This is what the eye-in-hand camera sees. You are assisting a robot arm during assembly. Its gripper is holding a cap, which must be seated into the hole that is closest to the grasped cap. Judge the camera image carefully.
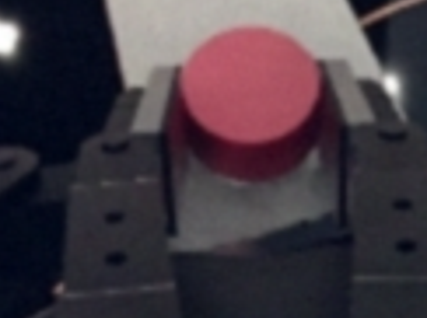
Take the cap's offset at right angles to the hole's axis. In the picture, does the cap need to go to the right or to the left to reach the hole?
It needs to go to the right.
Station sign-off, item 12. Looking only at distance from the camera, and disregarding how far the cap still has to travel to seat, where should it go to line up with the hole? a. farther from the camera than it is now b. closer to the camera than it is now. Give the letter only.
a
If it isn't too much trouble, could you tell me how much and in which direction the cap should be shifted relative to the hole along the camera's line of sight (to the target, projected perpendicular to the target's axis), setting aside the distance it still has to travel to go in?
5.9 mm away from the camera
